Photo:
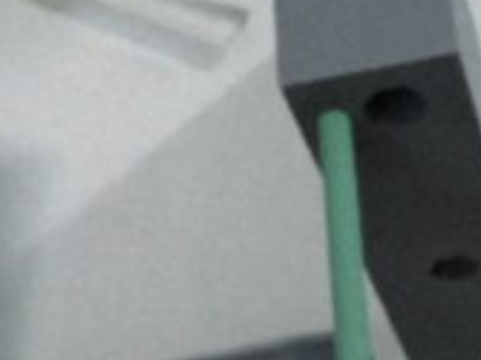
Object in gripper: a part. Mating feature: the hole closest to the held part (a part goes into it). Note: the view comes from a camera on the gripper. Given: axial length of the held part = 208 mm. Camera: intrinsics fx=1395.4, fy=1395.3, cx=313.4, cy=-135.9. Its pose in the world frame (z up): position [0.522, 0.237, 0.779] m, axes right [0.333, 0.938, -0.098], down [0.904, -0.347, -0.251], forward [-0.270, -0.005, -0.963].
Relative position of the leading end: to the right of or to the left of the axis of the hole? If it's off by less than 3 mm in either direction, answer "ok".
left
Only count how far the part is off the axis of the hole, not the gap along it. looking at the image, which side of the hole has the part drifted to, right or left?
left
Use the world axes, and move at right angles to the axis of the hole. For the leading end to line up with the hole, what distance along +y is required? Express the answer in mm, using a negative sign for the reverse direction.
8.8
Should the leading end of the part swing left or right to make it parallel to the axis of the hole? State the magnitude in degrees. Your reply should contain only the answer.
0°
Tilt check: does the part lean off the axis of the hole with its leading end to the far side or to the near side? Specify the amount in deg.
near side, 1°
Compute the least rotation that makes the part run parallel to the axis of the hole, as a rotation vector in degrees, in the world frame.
[0, -1, 0]
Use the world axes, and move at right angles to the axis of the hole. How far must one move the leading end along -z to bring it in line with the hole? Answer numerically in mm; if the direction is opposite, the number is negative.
-0.1
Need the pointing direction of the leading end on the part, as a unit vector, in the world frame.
[-0.86, 0.19, -0.47]
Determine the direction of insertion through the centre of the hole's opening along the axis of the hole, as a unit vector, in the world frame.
[-0.86, 0.19, -0.48]
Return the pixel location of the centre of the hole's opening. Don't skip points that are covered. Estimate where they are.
(395, 108)
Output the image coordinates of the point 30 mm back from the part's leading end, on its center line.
(350, 317)
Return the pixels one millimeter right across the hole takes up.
6.9
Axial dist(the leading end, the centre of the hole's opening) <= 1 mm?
yes
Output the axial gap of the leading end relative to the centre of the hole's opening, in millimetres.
0.6 mm
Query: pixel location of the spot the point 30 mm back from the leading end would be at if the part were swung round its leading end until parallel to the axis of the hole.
(350, 316)
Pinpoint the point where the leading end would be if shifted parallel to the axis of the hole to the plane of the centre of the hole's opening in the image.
(334, 116)
